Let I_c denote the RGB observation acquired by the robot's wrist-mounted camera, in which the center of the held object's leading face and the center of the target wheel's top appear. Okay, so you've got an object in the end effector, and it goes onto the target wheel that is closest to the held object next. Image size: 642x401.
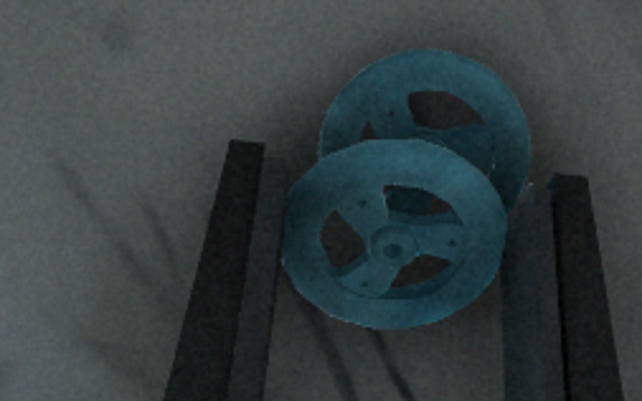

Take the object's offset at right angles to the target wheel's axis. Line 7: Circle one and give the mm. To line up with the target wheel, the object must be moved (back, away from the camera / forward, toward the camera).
Forward, toward the camera, 7 mm
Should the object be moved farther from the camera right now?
No
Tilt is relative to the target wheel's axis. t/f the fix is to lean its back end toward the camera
true
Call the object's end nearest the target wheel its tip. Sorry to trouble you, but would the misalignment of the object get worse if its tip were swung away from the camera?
No
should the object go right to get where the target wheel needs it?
yes
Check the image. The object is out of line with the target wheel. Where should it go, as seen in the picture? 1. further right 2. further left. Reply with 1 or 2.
1
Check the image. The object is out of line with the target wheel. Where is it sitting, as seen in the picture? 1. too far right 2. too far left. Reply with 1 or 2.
2
